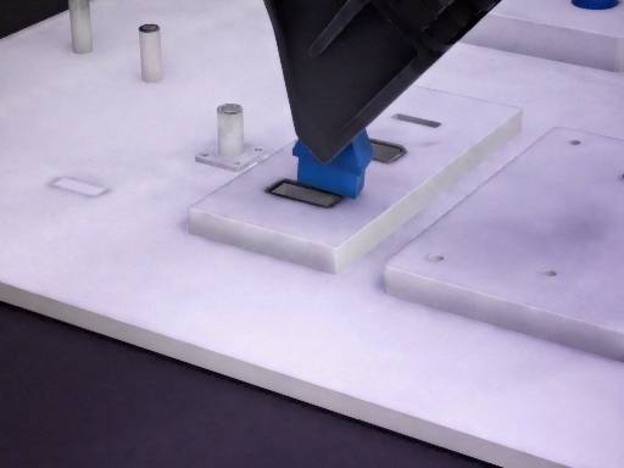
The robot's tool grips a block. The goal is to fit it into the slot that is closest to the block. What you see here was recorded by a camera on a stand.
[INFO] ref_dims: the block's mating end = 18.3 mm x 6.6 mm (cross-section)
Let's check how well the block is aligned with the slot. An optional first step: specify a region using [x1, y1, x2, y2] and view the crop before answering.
[220, 100, 410, 290]
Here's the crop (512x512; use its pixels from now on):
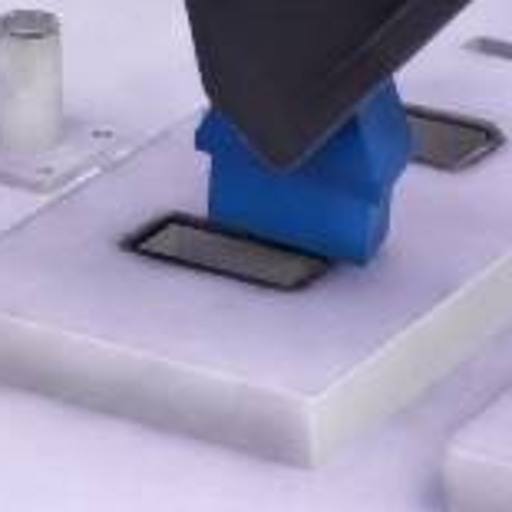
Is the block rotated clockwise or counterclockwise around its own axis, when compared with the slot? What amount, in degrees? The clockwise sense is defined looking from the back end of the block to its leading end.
9° counterclockwise
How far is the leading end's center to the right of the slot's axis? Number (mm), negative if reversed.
+7.2
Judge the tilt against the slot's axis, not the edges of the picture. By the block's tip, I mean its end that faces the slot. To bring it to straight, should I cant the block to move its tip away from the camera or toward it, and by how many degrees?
Tip toward the camera, 13°
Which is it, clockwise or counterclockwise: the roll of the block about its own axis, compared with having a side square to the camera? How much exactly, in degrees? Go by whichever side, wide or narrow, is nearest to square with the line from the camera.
20° clockwise
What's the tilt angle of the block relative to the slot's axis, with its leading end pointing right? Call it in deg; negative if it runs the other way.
-4
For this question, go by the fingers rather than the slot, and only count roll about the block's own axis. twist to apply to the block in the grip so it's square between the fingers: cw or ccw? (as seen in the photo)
cw
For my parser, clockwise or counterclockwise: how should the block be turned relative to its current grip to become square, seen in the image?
clockwise
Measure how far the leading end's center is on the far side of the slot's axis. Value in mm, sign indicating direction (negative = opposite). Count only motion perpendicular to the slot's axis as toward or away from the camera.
-1.3
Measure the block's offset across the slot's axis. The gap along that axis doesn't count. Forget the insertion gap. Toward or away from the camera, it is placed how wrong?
Too much toward the camera
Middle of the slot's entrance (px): [229, 251]
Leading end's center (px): [296, 226]
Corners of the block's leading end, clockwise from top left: [230, 185], [388, 234], [364, 268], [205, 218]
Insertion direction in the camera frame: [0.02, 0.89, 0.45]
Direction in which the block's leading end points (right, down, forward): [-0.06, 0.77, 0.64]
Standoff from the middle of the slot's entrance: 3.4 mm
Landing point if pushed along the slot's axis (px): [297, 255]
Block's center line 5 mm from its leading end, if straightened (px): [296, 184]
